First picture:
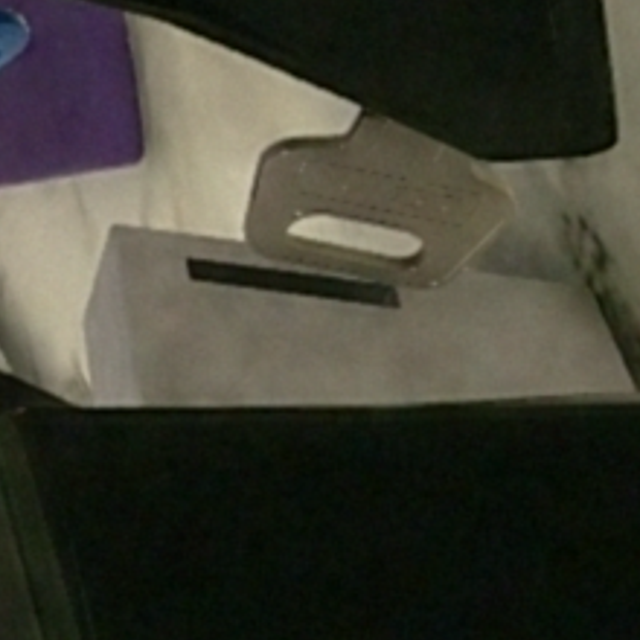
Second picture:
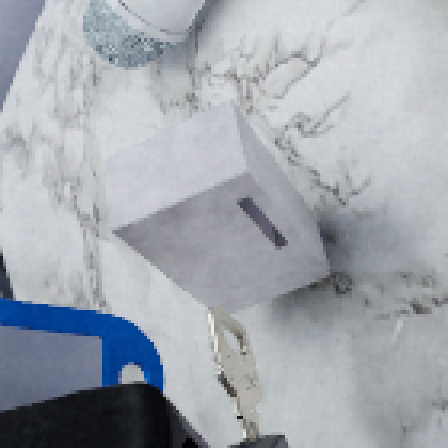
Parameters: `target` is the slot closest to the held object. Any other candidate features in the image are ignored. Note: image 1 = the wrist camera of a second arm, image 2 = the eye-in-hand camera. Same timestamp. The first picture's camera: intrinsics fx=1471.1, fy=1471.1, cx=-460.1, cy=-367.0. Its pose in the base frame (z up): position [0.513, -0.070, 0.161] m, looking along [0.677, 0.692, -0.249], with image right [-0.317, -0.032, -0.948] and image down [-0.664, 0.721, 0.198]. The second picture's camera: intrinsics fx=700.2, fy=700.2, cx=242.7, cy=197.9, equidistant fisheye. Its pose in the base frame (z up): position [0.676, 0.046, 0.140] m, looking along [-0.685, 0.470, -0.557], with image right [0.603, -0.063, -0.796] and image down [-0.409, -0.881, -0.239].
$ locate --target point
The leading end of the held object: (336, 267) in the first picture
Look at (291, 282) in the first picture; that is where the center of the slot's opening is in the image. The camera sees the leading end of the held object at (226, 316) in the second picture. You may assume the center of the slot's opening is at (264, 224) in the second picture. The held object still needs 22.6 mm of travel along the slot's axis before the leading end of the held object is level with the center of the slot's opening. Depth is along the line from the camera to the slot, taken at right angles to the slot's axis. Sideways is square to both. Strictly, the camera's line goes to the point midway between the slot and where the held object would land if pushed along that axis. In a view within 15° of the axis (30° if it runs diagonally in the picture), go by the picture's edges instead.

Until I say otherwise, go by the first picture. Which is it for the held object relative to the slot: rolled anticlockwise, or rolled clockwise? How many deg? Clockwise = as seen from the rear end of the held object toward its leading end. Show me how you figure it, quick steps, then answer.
Across its leading end, its midline runs from (242, 246) to (433, 288)
Matched to the slot, that would run from (242, 250) to (431, 284)
So it's rolled about 3° clockwise
Answer: 3° clockwise

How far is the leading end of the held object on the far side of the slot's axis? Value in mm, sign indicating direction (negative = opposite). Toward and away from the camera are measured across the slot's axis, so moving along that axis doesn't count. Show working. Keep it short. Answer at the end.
The first picture: leading end at (336, 267), slot at (291, 282)
The second picture: leading end at (226, 316), slot at (264, 224)
Let g be the gap along the axis, d the offset away from the first picture's camera, and s the offset to the right in the first picture
s ≈ 3.7 mm
In the first picture it looks 4.0 mm out along the axis: 0.63 g + 0.77 d - 0.01 s = 4.0
In the second picture it looks -13.8 mm across the axis (right is positive): 0.97 d - 0.23 s = -13.8
Solving: g = 22.7 mm, d = -13.3 mm
Answer: -13.3

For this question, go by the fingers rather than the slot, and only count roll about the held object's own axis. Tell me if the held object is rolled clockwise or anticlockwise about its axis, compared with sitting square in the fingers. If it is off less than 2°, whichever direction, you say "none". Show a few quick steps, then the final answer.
Across its leading end, its midline runs from (242, 246) to (433, 288)
Square in the fingers, that would run from (241, 244) to (433, 290)
So it's rolled about 1° anticlockwise
Answer: none

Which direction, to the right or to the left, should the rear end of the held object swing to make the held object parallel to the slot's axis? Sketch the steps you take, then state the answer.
Leading end at (336, 267)
20 mm back along its center line: (400, 160)
If it were straight, that would be at (385, 157)
The difference has a component of 15.1 px to the right
At about 11.09 px/mm, that's 15.1 / 11.09 = 1.4 mm
Its rear end leans asin(1.4 / 20) = 4° that way, so its leading end points to the left
Answer: left
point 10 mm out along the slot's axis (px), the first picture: (310, 236)
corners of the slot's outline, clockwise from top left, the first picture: (184, 256), (394, 285), (402, 309), (188, 280)
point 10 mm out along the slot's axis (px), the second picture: (272, 257)
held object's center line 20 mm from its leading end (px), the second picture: (243, 395)
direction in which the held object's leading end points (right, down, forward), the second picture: [-0.20, -0.82, 0.53]
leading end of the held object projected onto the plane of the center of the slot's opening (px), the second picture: (211, 238)
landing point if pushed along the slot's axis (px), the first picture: (288, 375)
